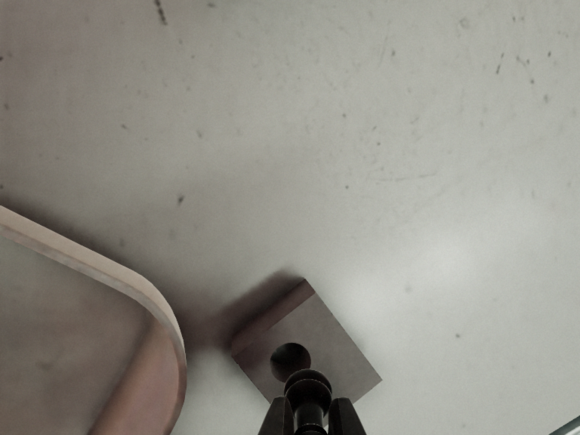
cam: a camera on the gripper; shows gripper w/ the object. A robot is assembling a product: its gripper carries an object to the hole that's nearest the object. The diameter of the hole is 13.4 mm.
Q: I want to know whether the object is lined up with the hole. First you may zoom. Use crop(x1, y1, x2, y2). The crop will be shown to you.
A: crop(190, 265, 360, 435)
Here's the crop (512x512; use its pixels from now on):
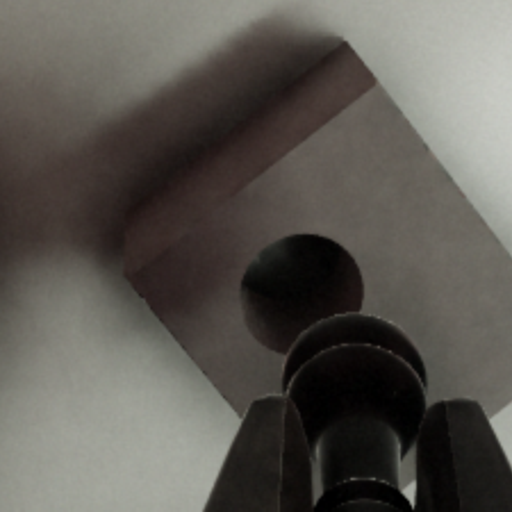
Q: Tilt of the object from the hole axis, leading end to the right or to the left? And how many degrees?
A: 11 degrees right
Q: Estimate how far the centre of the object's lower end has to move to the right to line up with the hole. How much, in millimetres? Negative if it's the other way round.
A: -2.3
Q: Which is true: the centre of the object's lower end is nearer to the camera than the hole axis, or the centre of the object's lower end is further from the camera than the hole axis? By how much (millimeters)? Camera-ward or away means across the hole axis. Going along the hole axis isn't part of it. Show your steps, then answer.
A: Leading end at (353, 372), hole at (301, 295)
Gap along the axis ≈ 21.8 mm
Pushed straight in, it lands at (315, 270)
Its miss has a component of 18.1 px nearer to the camera
Scale that way ≈ 8.96 px/mm
Offset = 18.1 / 8.96 = 2.0 mm
Final answer: 2.0 mm nearer
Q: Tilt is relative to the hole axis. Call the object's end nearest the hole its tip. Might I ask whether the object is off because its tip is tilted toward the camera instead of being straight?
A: Yes
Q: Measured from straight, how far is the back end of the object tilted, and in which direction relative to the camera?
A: 8°, away from the camera
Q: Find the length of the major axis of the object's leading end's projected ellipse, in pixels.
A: 143
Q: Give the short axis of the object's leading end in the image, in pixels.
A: 122
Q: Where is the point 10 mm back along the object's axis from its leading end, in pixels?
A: (358, 456)
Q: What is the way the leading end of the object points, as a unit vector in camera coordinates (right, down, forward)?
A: [0.00, -0.26, 0.97]
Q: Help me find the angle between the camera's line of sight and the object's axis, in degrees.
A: 38
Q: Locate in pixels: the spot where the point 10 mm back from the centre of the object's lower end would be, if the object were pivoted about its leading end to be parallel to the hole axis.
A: (376, 435)
